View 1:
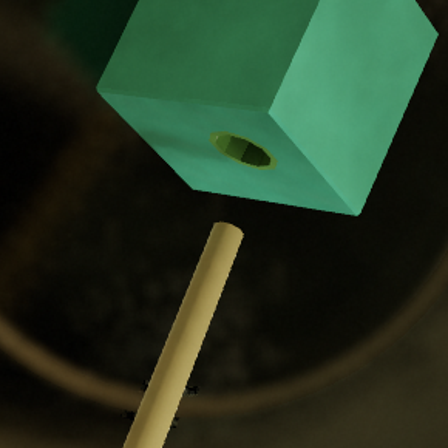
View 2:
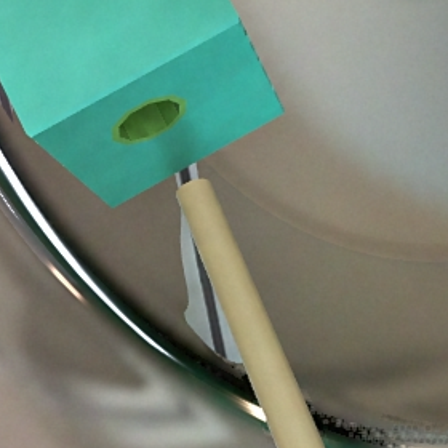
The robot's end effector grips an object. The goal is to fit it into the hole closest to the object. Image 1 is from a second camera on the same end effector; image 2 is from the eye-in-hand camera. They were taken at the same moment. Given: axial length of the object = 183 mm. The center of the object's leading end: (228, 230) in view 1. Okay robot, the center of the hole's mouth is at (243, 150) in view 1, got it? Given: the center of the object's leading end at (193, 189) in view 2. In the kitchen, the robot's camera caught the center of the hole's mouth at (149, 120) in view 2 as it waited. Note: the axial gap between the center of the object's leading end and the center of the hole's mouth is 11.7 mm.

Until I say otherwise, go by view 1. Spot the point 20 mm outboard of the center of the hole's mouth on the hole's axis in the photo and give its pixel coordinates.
(184, 277)
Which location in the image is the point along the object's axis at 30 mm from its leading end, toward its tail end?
(150, 426)
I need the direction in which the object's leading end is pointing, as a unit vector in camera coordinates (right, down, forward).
[0.35, -0.86, 0.38]
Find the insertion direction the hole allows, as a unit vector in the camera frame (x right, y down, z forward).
[0.40, -0.88, 0.26]
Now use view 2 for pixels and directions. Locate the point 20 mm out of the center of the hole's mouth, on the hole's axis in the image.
(221, 258)
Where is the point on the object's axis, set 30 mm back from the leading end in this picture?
(287, 415)
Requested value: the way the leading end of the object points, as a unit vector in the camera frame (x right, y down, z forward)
[-0.39, -0.85, 0.35]
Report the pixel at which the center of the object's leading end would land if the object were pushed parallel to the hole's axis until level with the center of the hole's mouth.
(150, 108)
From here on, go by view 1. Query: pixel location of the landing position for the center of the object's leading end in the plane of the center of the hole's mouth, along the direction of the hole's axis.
(262, 157)
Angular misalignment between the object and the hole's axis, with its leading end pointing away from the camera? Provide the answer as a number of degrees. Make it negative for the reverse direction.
+8
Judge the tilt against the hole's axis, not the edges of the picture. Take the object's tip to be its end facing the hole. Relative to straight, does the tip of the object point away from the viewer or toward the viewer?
away
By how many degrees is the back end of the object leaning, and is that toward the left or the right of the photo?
3°, toward the right.
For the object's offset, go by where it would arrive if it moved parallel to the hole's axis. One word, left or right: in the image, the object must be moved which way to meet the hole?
left
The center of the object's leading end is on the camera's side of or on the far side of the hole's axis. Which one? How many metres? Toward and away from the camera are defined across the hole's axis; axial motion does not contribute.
camera's side, 0.0009 m
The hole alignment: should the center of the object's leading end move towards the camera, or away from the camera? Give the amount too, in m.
away, 0.0009 m
